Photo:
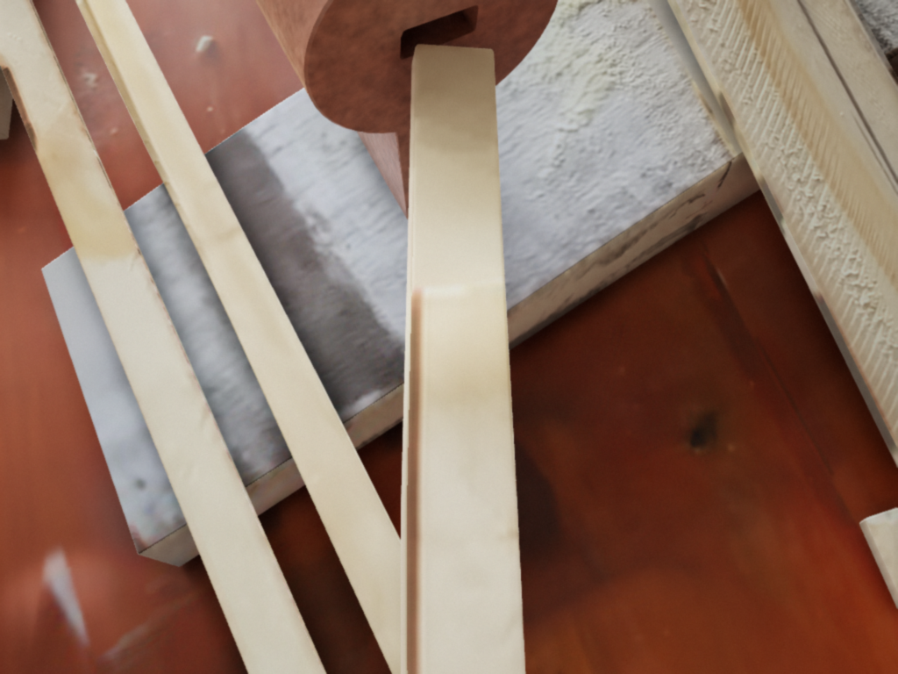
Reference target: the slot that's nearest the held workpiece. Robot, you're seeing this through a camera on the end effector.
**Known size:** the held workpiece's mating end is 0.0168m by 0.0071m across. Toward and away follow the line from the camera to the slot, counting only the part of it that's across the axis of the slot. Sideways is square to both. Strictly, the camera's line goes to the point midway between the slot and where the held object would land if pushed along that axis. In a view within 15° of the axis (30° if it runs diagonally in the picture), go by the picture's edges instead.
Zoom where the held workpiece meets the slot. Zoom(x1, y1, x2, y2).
zoom(340, 0, 690, 350)
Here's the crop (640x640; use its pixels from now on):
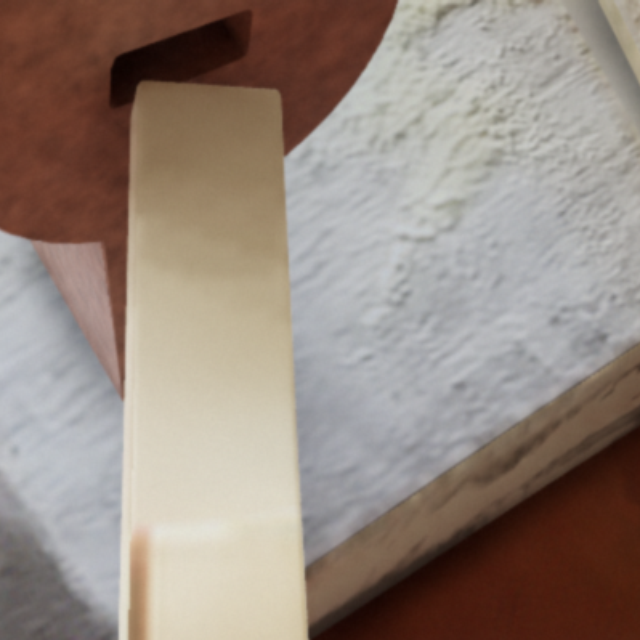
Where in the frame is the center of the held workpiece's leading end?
[205, 99]
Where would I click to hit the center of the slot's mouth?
[180, 59]
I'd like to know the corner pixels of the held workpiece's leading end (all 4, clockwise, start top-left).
[137, 72], [281, 87], [270, 125], [130, 111]
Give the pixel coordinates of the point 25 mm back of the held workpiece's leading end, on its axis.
[208, 279]
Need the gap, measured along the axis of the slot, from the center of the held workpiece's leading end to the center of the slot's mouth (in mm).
6.7 mm
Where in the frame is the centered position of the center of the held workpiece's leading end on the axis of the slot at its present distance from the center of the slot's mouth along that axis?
[207, 100]
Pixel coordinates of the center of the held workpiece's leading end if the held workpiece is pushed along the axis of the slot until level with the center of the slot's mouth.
[178, 58]
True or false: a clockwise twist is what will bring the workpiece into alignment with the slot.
False
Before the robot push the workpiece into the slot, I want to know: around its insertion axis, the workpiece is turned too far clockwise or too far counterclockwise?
Too far clockwise
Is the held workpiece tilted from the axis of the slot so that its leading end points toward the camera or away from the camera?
Away
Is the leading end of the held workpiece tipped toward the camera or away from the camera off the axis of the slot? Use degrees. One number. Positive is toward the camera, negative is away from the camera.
-12
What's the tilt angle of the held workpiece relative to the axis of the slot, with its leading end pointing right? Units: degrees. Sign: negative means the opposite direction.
24
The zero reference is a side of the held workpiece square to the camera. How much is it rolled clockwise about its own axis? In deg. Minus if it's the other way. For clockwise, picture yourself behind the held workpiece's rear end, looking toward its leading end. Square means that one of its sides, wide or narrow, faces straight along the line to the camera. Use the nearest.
10
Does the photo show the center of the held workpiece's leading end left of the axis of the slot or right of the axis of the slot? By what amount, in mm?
Left, 0.2 mm
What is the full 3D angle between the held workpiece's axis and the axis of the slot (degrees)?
27 degrees
